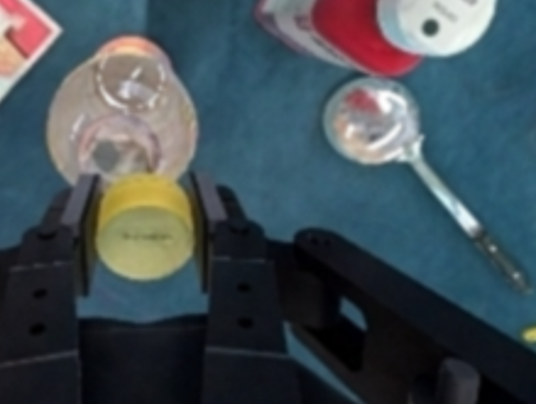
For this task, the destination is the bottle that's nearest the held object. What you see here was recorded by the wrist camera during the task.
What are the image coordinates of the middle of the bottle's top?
[116, 168]
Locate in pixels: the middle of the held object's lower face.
[145, 209]
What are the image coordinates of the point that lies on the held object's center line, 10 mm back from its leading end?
[145, 229]
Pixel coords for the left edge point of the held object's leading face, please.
[100, 207]
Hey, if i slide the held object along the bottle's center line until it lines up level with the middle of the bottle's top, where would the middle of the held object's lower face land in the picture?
[145, 203]
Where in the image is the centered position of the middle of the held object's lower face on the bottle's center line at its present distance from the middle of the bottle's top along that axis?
[115, 173]
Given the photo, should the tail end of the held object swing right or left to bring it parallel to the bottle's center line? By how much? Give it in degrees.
1 degree left
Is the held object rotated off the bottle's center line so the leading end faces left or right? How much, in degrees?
1 degree left
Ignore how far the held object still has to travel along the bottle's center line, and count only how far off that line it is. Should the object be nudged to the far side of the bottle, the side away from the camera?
No
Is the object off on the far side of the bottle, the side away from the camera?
Yes
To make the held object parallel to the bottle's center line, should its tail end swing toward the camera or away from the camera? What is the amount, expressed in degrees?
13 degrees toward
